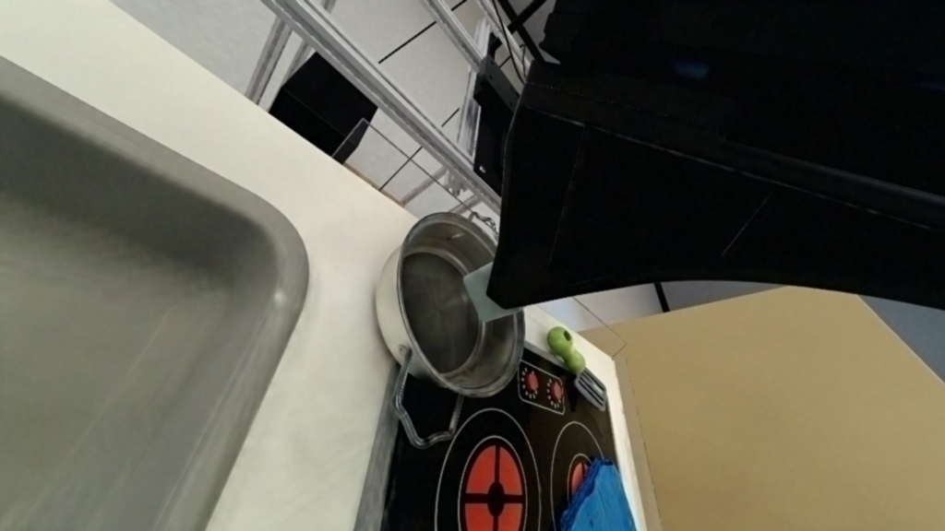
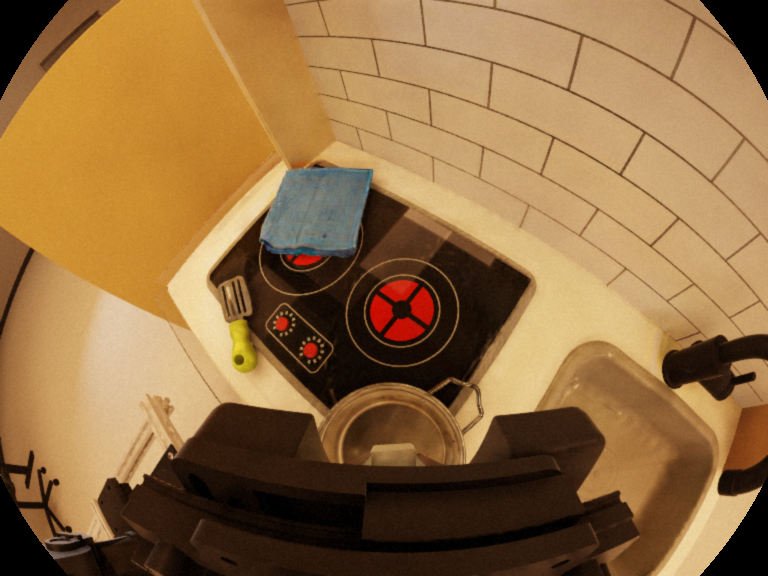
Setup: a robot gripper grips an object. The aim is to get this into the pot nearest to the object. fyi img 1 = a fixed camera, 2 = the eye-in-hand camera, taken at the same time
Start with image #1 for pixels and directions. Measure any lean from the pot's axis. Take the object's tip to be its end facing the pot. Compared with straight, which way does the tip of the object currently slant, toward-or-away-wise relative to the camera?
Away from the camera

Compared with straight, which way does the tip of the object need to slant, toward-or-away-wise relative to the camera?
Toward the camera

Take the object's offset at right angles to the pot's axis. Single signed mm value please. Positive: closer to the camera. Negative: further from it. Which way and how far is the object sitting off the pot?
7

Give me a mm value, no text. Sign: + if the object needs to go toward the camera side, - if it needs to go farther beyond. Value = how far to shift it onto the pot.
-7

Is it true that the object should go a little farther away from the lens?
Yes
